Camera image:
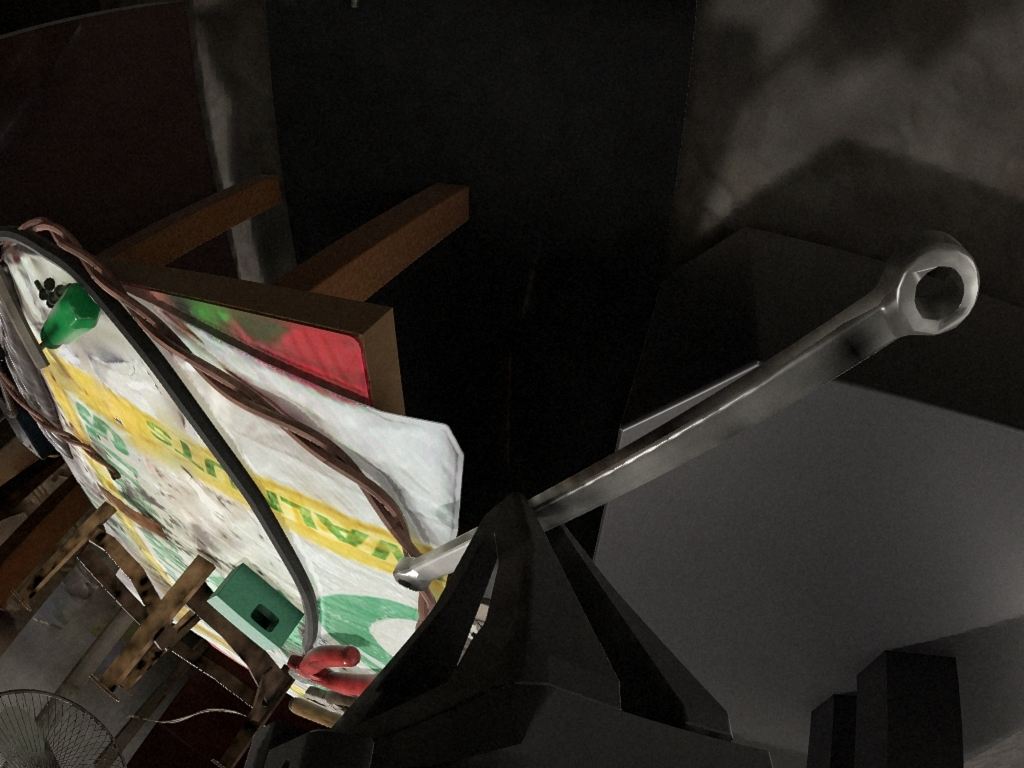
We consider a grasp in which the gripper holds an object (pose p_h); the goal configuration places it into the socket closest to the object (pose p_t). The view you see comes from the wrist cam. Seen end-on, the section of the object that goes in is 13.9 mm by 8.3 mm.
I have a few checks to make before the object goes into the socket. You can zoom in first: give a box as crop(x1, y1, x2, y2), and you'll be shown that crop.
crop(200, 438, 530, 768)
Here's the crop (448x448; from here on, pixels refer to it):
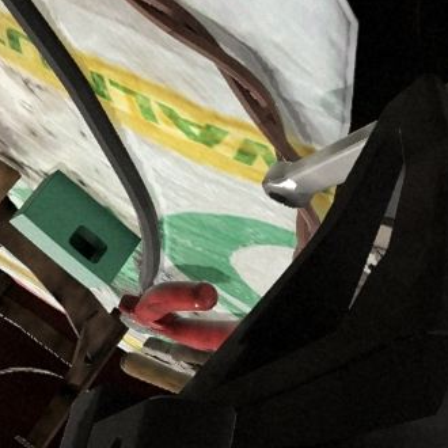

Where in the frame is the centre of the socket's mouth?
(88, 244)

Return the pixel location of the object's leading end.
(277, 190)

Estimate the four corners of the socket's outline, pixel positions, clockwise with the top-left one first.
(81, 222), (109, 246), (95, 266), (66, 242)

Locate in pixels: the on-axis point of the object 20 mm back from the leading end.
(312, 174)

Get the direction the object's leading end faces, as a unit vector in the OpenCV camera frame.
[-0.61, 0.49, 0.62]

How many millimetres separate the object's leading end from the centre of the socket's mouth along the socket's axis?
Hard to tell from this far: probably 189 to 229 mm. A closer look would help.

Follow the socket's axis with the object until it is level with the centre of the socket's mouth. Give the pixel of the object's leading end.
(87, 244)

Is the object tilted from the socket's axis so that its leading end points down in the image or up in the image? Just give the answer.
Down

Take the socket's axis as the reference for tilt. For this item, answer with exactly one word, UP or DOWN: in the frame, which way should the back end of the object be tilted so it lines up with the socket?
DOWN

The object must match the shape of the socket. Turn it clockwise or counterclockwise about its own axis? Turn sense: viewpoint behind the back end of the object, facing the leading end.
Clockwise

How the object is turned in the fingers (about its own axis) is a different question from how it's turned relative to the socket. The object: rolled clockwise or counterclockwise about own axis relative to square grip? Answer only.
Clockwise

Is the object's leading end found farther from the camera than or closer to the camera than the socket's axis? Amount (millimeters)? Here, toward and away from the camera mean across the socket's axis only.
0.5 mm closer

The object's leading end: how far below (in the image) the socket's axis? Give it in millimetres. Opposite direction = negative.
+0.1
